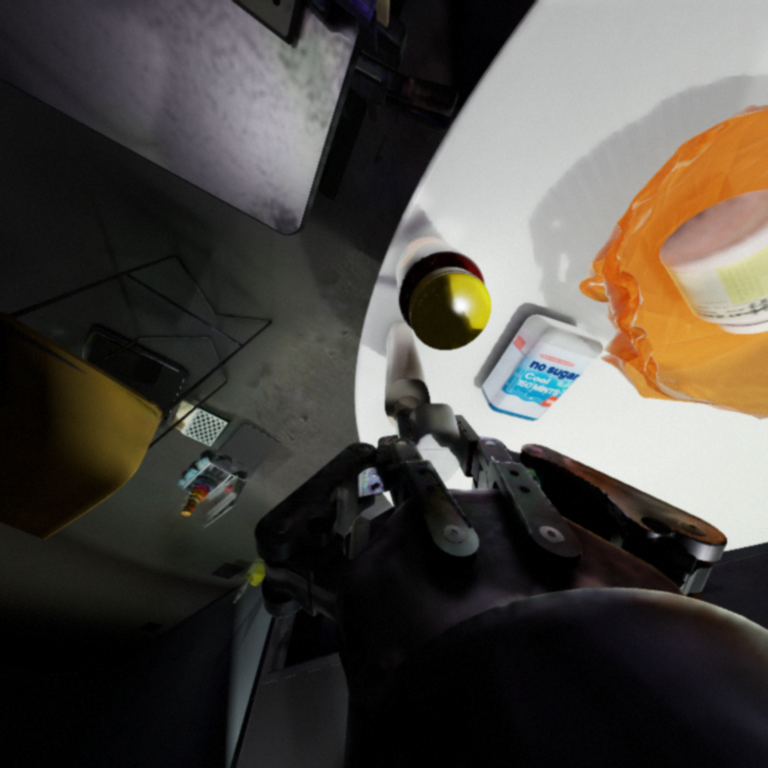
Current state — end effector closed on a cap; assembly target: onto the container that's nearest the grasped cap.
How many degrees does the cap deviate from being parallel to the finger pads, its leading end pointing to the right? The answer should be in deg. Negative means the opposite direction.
0

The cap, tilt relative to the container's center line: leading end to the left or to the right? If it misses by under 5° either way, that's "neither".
neither

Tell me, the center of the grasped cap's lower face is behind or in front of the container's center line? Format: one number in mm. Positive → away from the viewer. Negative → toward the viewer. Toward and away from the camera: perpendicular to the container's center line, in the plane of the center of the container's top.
3.2

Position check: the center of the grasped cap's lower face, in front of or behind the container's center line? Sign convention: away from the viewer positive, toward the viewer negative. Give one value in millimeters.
3.2

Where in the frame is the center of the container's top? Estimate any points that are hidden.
[409, 418]

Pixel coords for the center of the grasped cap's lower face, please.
[430, 430]

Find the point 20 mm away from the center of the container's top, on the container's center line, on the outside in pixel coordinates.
[411, 441]

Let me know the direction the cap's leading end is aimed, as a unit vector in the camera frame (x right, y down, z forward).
[-0.01, -0.60, 0.80]

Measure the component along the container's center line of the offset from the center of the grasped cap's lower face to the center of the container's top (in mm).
9.8 mm

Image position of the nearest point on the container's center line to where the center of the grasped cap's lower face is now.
[410, 429]

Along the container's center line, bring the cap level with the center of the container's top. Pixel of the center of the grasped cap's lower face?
[428, 419]
